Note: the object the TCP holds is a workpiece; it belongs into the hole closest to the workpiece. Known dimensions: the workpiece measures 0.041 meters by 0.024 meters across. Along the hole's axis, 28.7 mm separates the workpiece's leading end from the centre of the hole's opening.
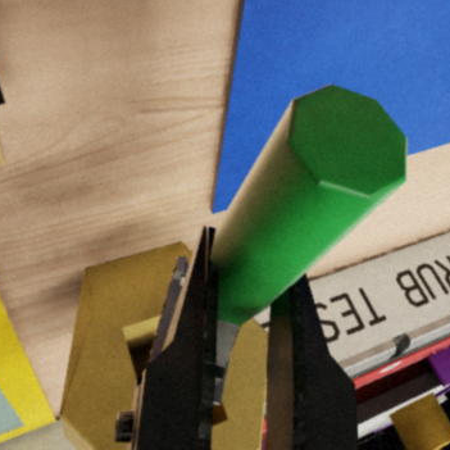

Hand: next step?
Swing the workpiece's back end 7° left and 5° farther from the camera, pivoting on its leading end. Twist it 33° counterclockwise, as seen from its back end. Shift the workpiece 2.7 mm left and 6.0 mm closer to the camera. Then guide it straight in.
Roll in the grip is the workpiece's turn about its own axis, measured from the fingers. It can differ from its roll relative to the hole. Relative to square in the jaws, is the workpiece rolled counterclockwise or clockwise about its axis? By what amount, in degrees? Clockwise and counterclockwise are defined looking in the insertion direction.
Clockwise, 10°
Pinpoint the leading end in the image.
(196, 328)
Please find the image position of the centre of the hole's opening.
(173, 372)
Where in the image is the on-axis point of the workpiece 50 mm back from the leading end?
(238, 276)
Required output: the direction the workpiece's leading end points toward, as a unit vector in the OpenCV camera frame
[-0.29, 0.52, 0.80]
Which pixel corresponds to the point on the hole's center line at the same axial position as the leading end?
(182, 343)
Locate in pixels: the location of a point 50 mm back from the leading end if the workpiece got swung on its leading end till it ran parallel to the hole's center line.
(220, 254)
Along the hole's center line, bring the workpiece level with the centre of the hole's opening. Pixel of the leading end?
(186, 357)
